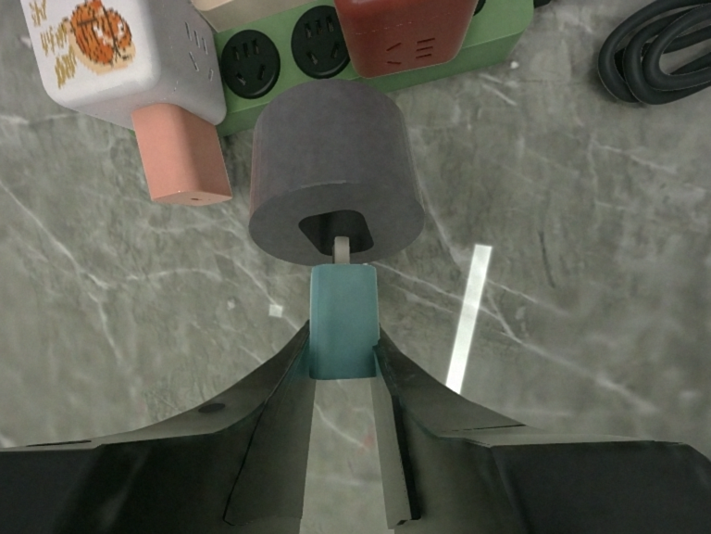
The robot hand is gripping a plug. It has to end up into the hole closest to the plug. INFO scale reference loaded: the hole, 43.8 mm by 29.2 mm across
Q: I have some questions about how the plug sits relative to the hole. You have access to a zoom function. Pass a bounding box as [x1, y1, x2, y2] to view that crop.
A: [240, 190, 480, 430]
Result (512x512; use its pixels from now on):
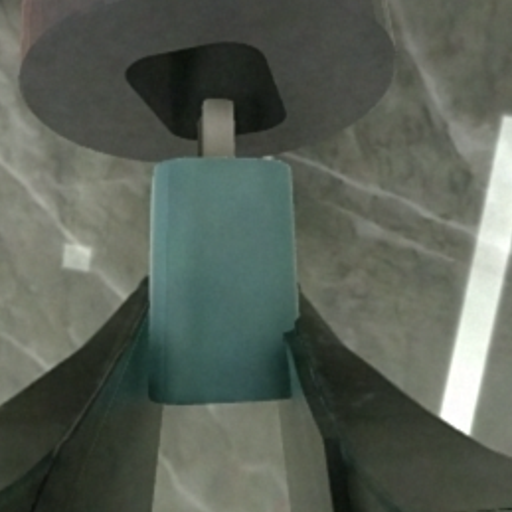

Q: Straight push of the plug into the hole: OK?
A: No. Swing the plug's rear end 3° right and 8° closer to the camera, pivoting on its leading end. Twist it 22° counterclockwise, as seen from its rear end. Then slide it straight in.

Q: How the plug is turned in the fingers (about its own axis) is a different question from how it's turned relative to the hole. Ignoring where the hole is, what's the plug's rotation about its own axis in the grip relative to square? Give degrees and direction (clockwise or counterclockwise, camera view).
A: 8° clockwise

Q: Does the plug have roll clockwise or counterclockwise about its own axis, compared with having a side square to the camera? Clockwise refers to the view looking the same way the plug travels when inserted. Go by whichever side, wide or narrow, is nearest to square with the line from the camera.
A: clockwise

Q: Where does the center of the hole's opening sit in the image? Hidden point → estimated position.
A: (212, 98)

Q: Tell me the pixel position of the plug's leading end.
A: (214, 109)

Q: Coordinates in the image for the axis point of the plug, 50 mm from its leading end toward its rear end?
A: (217, 344)

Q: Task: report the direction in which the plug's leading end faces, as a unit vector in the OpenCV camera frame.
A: [-0.02, -0.97, 0.23]

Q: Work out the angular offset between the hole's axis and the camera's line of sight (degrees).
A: 63°

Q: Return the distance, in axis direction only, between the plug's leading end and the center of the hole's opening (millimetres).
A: 3 mm

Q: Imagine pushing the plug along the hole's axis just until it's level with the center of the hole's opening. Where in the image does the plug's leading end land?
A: (213, 98)

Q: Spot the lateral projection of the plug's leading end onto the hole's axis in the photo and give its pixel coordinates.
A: (213, 109)
